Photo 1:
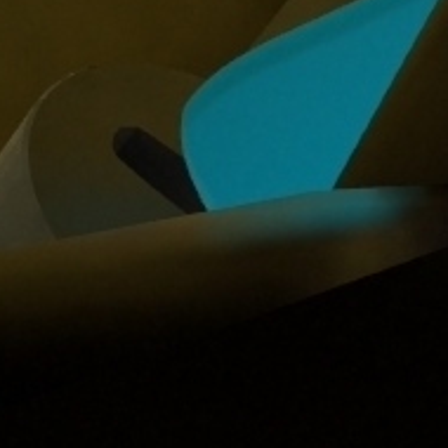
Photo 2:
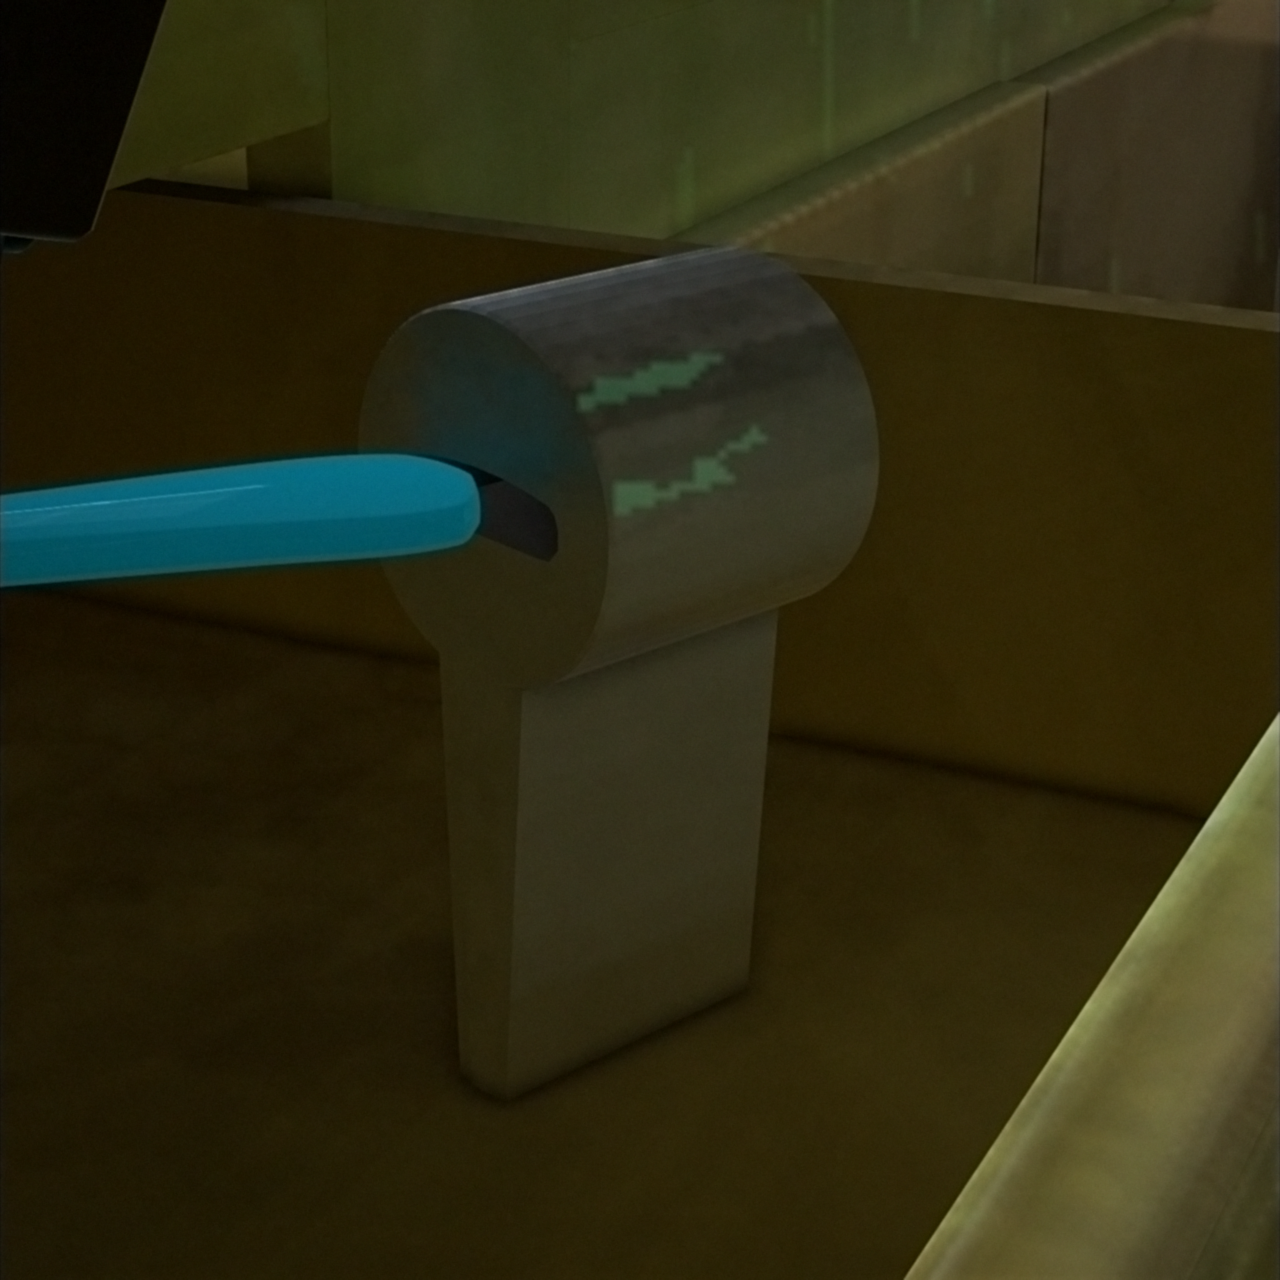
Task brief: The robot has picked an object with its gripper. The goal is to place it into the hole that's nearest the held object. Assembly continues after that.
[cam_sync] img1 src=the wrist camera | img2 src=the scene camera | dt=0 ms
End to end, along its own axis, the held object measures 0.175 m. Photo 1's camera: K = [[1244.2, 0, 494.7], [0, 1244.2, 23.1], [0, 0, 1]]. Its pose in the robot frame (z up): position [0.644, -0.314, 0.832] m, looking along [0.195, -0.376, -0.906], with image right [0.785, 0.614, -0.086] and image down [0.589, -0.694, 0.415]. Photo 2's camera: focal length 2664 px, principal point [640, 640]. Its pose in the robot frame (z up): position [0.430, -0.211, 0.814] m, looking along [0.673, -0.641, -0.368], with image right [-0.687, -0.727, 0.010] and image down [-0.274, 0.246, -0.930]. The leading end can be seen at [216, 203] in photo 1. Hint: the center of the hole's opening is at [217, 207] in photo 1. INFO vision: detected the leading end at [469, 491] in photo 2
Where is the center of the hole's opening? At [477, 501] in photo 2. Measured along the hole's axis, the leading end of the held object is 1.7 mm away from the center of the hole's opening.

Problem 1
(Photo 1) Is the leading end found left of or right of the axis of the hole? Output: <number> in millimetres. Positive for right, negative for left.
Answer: -0.4
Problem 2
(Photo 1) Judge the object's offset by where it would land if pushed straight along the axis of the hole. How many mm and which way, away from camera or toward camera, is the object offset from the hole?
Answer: 1.8 mm toward the camera.
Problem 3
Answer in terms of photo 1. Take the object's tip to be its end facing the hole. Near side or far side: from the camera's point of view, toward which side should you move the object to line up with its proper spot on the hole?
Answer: Far side
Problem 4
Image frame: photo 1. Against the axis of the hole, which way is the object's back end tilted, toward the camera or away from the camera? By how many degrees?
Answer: 0°
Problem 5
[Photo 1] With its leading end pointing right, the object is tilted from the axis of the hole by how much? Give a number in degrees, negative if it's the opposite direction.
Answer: -18
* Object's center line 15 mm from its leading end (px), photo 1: [317, 146]
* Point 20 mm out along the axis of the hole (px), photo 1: [313, 91]
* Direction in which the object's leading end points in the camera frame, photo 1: [-0.82, 0.47, 0.34]
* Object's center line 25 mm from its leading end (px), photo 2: [264, 510]
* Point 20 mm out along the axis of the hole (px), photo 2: [341, 538]
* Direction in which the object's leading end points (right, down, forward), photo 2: [0.90, -0.11, 0.42]
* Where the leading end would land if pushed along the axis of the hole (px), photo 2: [480, 488]
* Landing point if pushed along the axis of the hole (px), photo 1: [208, 213]
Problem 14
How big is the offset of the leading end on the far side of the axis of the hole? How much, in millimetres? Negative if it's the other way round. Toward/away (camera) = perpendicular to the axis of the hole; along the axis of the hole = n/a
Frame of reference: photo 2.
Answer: -1.2
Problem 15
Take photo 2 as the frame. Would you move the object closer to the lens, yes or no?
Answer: No
